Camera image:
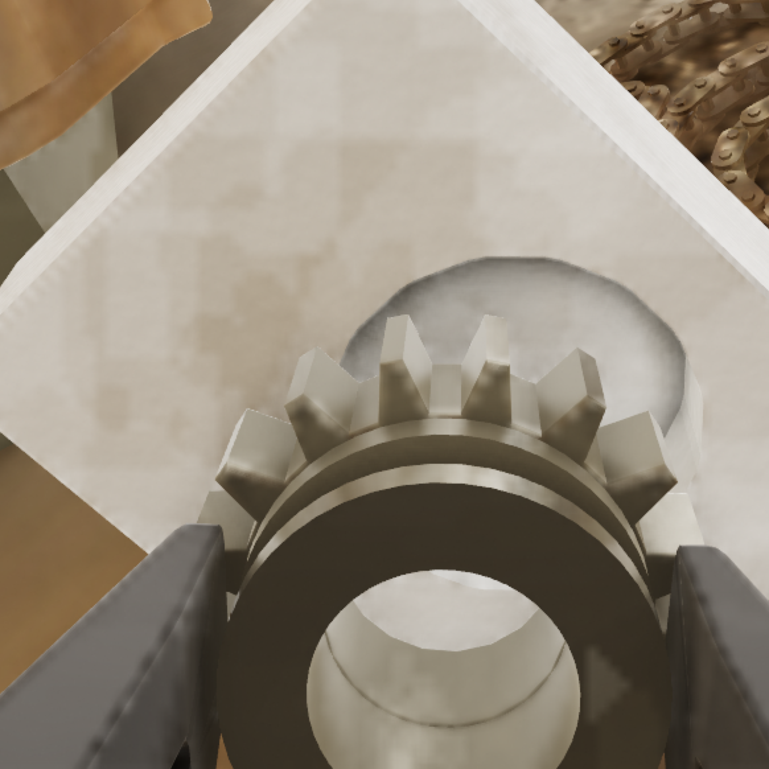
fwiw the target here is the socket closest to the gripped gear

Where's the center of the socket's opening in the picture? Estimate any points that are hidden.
(513, 429)
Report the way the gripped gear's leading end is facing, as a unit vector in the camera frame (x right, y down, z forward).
[0.03, -0.17, 0.99]
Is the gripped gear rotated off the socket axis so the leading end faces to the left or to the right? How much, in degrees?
Left, 0.2°
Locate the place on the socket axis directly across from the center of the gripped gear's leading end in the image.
(525, 657)
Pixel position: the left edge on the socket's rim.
(324, 431)
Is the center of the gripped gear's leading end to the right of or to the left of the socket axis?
Left
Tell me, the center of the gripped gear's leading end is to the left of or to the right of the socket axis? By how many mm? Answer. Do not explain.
Left, 6 mm
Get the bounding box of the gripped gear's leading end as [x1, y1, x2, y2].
[207, 312, 690, 765]
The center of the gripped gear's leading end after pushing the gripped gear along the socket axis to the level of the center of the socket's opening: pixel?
(452, 337)
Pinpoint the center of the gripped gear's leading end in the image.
(447, 545)
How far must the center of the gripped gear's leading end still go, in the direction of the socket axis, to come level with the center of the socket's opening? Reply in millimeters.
37 mm
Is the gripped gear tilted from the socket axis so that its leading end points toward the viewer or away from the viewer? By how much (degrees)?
Away, 8.0°
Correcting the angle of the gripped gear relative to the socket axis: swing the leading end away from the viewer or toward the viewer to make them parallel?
Toward
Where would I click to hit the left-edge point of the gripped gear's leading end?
(205, 547)
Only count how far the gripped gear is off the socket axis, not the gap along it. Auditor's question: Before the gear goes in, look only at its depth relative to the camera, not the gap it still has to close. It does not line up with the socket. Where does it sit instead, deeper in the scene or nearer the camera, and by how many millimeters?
Nearer the camera, 11 mm
